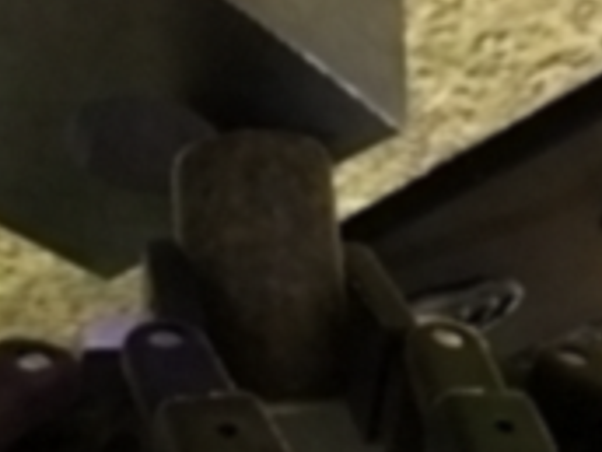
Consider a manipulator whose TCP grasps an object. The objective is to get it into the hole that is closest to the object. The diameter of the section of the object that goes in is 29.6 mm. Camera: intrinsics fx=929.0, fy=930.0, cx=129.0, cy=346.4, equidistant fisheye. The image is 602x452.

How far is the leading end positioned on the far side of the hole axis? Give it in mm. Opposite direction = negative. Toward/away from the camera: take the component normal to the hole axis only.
-10.1
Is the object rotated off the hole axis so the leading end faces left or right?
left
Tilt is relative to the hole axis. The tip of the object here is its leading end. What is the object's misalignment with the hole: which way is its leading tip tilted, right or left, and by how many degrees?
Left, 12 degrees
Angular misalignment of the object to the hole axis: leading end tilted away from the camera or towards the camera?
towards
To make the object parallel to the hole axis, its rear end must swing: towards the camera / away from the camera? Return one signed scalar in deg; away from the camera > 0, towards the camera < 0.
-16
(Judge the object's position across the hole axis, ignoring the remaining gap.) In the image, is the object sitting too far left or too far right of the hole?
Right
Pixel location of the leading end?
[250, 151]
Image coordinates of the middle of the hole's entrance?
[144, 148]
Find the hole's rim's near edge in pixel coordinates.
[149, 95]
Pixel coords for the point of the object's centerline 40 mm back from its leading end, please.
[264, 365]
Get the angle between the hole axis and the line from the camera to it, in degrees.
53°
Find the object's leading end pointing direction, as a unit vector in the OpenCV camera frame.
[-0.04, -0.99, 0.15]
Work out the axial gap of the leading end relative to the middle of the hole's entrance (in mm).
4.2 mm
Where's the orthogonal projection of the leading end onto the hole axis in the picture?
[141, 165]
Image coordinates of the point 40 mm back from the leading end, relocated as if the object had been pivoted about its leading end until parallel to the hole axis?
[225, 343]
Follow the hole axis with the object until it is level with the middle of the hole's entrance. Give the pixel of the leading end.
[252, 133]
